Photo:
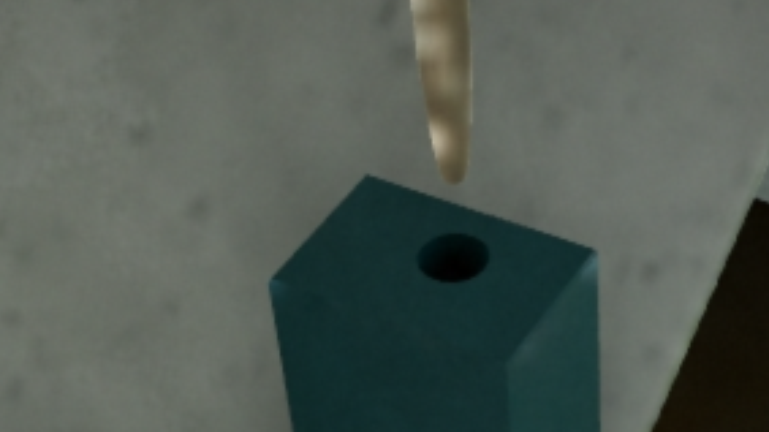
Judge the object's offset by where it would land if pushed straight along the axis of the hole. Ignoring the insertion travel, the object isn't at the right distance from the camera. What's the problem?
It's too close to the camera.

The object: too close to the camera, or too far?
Too close

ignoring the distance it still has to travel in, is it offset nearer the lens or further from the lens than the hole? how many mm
nearer the lens, 8.5 mm

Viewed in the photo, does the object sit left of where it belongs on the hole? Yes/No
No

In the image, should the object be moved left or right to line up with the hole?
Left

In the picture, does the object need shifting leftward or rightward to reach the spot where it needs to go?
It needs shifting leftward.
